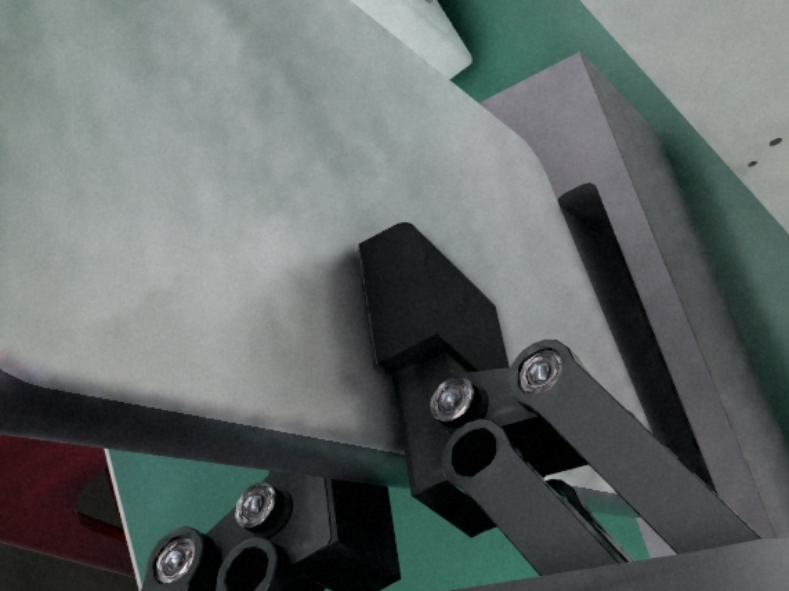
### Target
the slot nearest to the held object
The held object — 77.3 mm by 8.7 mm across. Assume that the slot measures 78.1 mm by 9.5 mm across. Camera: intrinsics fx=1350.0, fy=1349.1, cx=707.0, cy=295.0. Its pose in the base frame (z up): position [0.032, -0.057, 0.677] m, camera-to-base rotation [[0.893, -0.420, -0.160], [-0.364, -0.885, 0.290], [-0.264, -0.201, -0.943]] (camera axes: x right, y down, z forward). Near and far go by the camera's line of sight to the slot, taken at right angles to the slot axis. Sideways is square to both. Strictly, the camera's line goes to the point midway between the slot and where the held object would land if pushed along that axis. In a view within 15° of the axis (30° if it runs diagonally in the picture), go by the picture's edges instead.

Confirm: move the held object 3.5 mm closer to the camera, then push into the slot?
Yes. It's already straight, so go ahead.
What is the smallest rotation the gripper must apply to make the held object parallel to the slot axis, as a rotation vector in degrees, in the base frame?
[0, 0, 0]
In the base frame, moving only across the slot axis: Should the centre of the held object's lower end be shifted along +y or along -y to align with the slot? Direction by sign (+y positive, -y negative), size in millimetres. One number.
-2.6
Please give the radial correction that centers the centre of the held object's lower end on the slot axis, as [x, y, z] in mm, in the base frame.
[2.3, -2.6, 0.0]
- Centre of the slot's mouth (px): (637, 353)
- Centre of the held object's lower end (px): (587, 327)
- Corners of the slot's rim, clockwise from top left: (554, 198), (593, 178), (728, 522), (685, 541)
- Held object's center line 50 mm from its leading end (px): (478, 271)
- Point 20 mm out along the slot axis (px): (604, 336)
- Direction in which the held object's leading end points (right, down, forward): [0.25, 0.20, 0.95]
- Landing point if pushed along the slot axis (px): (623, 346)
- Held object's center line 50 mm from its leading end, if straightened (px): (475, 270)
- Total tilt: 1°
